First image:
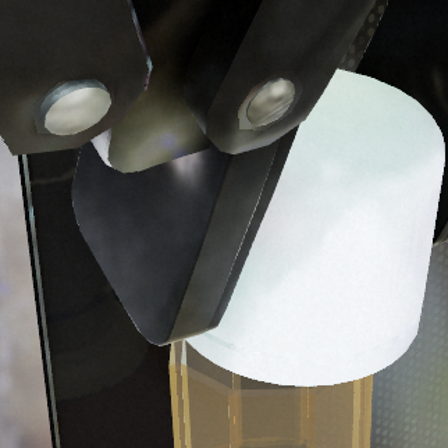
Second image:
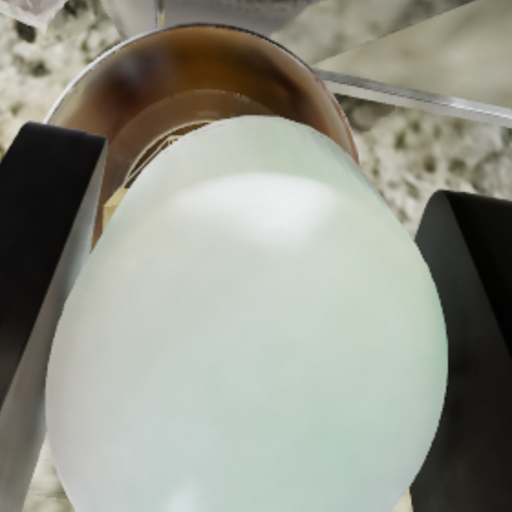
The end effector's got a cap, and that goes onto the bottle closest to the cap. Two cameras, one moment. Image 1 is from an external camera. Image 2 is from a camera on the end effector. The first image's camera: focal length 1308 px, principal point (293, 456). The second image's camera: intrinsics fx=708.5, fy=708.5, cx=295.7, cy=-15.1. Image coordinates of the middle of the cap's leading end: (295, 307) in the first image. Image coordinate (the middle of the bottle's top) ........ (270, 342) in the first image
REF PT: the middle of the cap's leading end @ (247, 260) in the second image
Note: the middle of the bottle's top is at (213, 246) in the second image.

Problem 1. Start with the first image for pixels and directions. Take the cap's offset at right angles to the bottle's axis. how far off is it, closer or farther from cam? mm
farther, 1.8 mm
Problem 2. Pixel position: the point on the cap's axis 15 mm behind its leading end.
(303, 197)
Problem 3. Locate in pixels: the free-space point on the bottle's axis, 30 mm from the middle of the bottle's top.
(266, 99)
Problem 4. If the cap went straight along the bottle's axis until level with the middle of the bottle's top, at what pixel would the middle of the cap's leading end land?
(295, 335)
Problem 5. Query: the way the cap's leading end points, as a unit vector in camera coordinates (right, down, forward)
[-0.06, 0.75, 0.66]
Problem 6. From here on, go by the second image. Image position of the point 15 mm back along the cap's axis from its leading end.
(258, 316)
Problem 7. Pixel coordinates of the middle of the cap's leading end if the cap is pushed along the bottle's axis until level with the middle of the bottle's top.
(244, 254)
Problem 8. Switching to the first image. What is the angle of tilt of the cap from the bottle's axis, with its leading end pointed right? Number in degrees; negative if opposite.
-4
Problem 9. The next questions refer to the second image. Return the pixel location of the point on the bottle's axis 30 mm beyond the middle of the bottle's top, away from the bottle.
(237, 316)
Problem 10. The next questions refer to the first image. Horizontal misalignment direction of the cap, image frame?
right
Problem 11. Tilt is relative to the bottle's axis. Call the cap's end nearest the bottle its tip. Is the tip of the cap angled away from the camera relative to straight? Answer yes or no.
yes
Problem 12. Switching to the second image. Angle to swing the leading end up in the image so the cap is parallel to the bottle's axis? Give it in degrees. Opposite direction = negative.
-7
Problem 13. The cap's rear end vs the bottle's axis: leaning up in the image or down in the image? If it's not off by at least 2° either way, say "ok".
Down
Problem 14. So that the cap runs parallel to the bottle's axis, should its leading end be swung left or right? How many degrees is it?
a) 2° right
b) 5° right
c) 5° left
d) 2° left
d
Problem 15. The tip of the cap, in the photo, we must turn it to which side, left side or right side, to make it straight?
left
